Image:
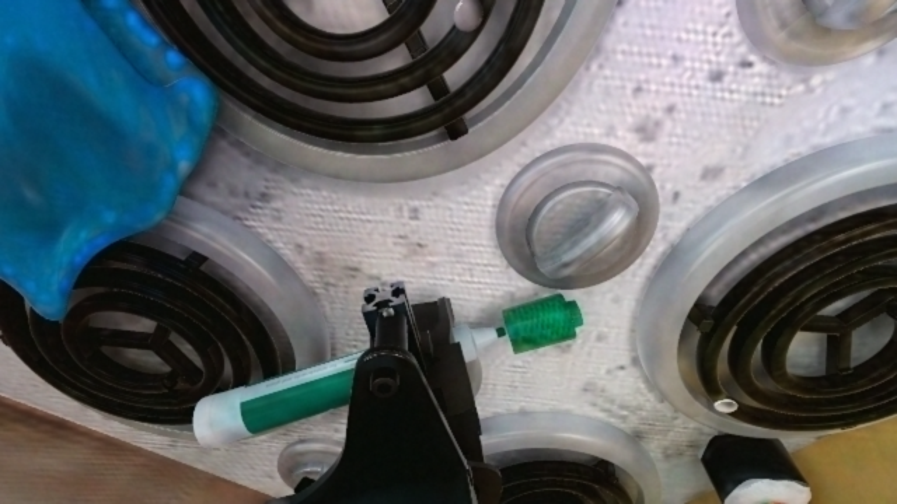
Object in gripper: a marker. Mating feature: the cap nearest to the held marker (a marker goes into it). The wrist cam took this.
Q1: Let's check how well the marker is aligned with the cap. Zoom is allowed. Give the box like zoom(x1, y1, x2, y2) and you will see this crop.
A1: zoom(430, 260, 580, 410)
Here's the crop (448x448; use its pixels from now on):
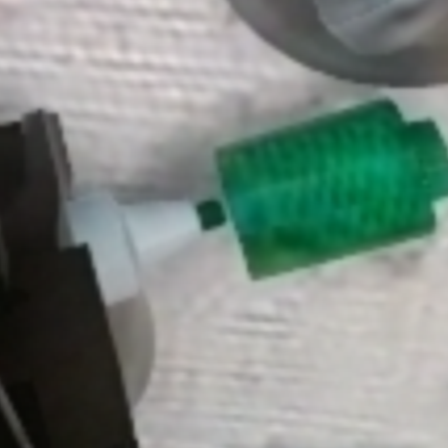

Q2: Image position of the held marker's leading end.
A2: [222, 211]

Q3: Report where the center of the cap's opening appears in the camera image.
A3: [230, 214]

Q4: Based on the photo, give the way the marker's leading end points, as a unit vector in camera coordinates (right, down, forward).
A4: [0.96, -0.27, 0.10]

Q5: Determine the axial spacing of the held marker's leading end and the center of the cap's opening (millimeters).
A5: 0.9

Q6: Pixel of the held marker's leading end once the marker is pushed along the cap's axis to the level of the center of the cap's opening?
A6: [229, 209]

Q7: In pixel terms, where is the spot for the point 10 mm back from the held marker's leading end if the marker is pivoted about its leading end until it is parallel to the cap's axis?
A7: [147, 231]

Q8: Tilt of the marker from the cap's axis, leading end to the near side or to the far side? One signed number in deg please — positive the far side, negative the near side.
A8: 11

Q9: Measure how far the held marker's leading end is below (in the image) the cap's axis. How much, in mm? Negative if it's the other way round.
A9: -0.7
